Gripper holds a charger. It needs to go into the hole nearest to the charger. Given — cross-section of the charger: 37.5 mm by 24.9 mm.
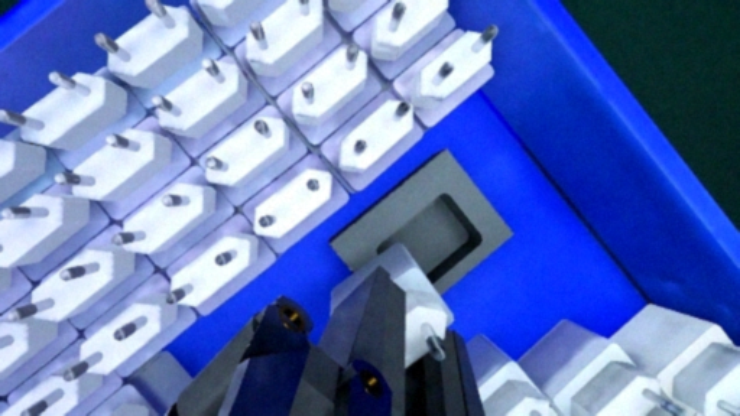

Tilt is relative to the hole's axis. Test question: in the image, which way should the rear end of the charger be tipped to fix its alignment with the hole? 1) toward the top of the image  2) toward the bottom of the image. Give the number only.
1
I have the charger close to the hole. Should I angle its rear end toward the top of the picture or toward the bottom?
Top
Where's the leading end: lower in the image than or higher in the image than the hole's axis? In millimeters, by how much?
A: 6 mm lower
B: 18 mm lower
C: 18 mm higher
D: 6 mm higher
B
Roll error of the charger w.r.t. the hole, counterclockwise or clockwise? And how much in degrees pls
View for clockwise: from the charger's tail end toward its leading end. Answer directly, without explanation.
3° clockwise
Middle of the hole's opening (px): [429, 244]
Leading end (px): [380, 288]
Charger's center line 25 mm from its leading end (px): [387, 307]
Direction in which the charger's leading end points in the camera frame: [-0.07, -0.13, 0.99]
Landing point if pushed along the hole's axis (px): [380, 286]
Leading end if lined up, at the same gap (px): [431, 245]
